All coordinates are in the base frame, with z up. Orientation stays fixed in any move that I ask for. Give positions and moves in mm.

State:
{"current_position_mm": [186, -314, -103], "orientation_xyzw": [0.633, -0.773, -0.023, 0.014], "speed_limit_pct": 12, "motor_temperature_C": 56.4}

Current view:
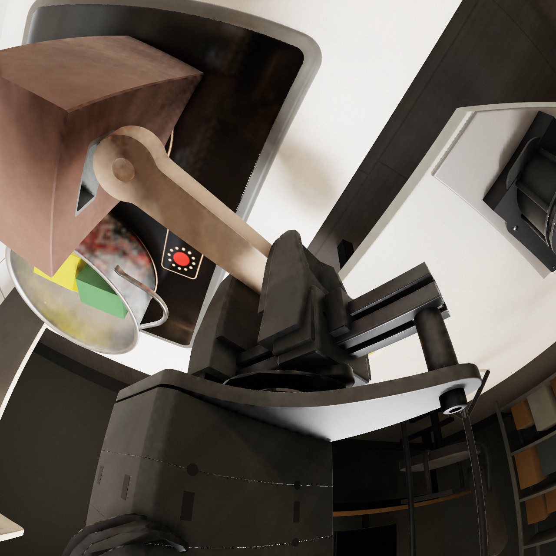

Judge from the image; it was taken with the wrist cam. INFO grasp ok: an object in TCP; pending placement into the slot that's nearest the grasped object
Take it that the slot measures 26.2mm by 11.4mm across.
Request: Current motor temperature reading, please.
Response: 56.4 C
